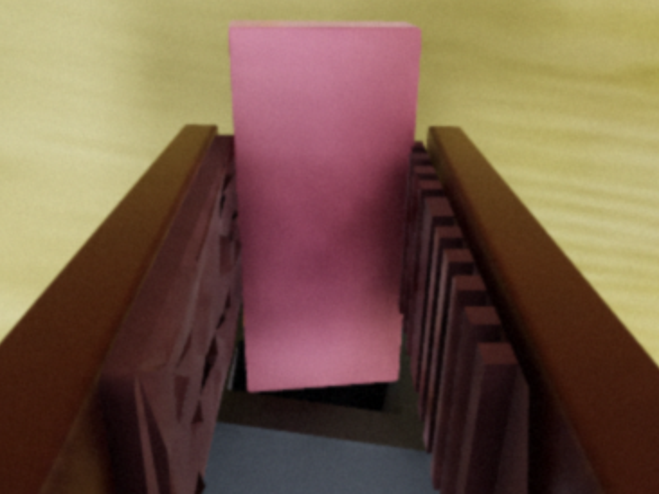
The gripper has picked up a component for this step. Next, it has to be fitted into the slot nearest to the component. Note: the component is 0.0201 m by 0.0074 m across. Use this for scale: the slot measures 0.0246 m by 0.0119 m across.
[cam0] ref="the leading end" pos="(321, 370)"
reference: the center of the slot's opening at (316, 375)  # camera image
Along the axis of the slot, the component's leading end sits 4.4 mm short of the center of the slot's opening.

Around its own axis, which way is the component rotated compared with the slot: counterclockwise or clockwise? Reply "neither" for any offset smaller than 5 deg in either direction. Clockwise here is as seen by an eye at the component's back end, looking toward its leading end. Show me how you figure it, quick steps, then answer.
Across its leading end, its midline runs from (247, 376) to (392, 365)
Matched to the slot, that would run from (247, 370) to (394, 371)
So it's rolled about 8° counterclockwise
Answer: Counterclockwise
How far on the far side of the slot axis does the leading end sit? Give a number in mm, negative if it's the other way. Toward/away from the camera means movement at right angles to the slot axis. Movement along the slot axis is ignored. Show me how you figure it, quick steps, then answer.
Leading end at (321, 370), slot at (316, 375)
Gap along the axis ≈ 4.4 mm
Pushed straight in, it lands at (315, 396)
Its miss has a component of 19.8 px towards the camera
Scale that way ≈ 4.33 px/mm
Offset = 19.8 / 4.33 = 4.6 mm
Answer: -4.6
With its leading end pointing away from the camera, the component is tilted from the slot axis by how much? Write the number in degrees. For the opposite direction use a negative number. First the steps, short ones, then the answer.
If it were straight, the component would be seen about 54° from end-on
It's seen about 54° from end-on
Its back end leans 54 - 54 = 0°
Answer: 0
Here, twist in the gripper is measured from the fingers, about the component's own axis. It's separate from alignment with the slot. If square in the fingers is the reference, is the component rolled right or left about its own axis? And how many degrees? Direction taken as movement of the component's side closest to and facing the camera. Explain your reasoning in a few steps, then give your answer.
Across its leading end, its midline runs from (247, 376) to (392, 365)
Square in the fingers, that would run from (247, 370) to (394, 370)
So it's rolled about 7° right
Answer: Right, 7 deg
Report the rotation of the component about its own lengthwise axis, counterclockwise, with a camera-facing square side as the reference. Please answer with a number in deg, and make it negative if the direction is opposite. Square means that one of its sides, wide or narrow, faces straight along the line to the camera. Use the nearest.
+7
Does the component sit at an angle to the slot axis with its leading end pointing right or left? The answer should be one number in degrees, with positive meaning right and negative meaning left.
+10
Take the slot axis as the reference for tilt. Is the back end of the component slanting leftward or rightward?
It slants leftward.
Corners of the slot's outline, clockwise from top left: (238, 340), (394, 364), (402, 415), (226, 389)
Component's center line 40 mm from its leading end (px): (323, 73)
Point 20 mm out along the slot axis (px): (342, 255)
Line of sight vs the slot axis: 54 deg
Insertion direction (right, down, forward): [-0.19, 0.89, 0.40]
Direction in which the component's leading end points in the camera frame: [-0.02, 0.91, 0.41]
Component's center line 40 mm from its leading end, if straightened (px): (385, 80)
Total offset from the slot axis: 4.6 mm
